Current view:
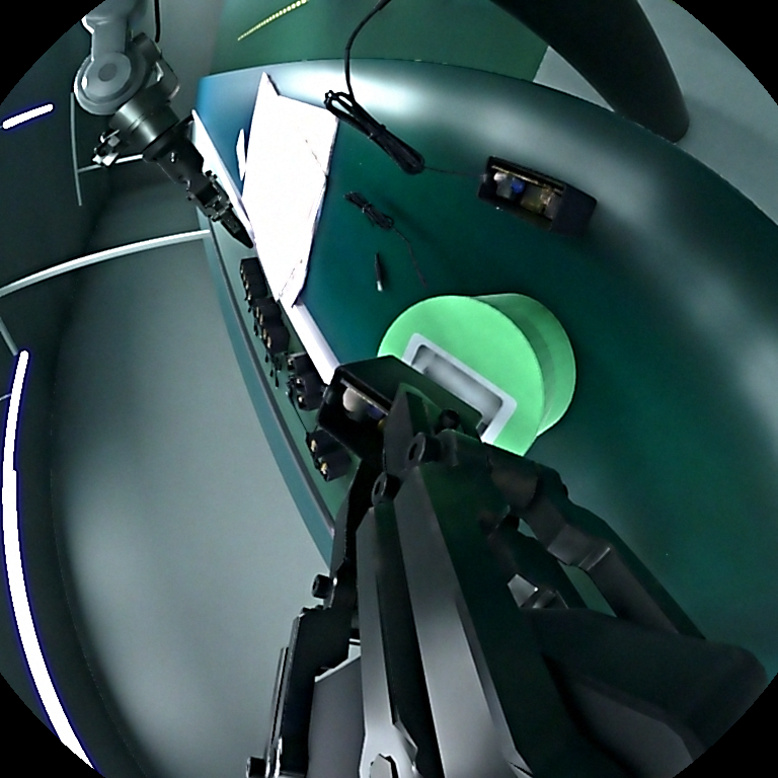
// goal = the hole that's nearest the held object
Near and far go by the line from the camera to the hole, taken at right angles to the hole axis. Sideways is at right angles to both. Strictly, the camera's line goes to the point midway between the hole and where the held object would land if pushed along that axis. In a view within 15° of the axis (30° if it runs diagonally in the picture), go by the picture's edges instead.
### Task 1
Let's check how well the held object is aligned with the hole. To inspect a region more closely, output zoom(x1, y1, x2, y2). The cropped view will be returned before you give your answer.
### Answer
zoom(320, 270, 570, 520)
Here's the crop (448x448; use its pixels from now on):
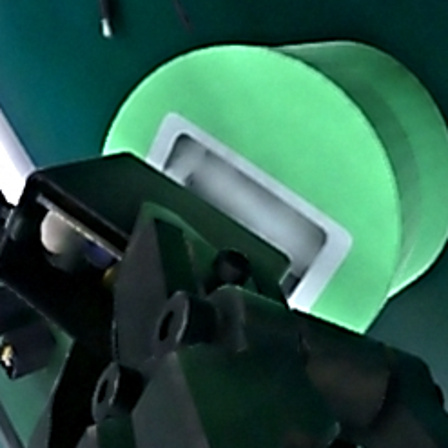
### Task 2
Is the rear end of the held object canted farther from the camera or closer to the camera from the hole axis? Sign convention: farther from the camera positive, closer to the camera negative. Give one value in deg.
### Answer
-10.3
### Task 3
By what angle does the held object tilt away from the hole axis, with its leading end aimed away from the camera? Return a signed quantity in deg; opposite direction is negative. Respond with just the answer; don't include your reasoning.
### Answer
+10.3
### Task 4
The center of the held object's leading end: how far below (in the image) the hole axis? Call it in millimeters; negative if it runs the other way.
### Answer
+0.1
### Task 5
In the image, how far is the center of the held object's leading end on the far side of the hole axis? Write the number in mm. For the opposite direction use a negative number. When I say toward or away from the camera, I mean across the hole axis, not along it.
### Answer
0.0
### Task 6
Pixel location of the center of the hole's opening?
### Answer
x=230, y=220
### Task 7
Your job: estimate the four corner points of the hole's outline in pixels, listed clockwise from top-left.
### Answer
x=180, y=129, x=331, y=234, x=279, y=313, x=144, y=208
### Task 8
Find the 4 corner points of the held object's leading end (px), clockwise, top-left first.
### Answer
x=125, y=146, x=297, y=259, x=240, y=344, x=83, y=232
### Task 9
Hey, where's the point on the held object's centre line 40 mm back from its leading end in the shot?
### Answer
x=104, y=294
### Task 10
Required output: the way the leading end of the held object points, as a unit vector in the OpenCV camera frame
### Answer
[0.45, -0.18, 0.87]
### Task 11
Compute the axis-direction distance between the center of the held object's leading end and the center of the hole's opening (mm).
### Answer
25.5 mm
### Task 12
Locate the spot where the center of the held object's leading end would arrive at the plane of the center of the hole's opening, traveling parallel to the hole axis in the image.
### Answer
x=230, y=220
